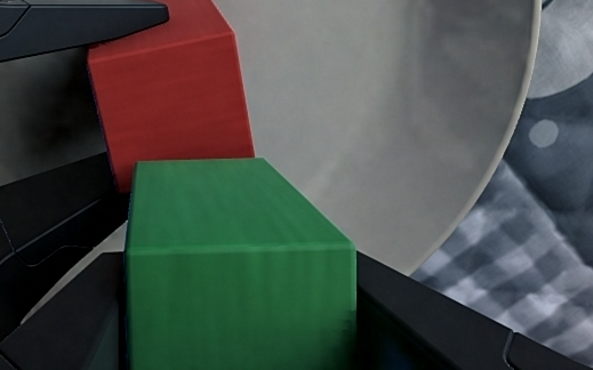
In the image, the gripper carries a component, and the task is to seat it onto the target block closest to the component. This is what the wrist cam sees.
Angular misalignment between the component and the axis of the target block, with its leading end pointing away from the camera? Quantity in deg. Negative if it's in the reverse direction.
16
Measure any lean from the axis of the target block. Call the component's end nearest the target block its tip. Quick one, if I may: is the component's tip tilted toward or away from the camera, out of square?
Away
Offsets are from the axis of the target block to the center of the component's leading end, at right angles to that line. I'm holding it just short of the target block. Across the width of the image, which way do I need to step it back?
To the left.
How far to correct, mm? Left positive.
0.7 mm
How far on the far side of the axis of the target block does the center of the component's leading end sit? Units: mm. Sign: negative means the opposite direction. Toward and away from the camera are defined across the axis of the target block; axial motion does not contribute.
21.3
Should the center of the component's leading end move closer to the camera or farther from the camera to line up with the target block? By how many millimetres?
21.3 mm closer
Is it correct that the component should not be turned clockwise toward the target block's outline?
Yes
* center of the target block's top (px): [173, 116]
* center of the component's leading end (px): [201, 224]
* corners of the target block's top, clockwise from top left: [84, 61], [235, 29], [258, 167], [116, 196]
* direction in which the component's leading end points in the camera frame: [-0.01, -0.07, 1.00]
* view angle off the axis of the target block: 21°
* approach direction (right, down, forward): [-0.05, -0.33, 0.94]
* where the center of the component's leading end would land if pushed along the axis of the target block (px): [196, 201]
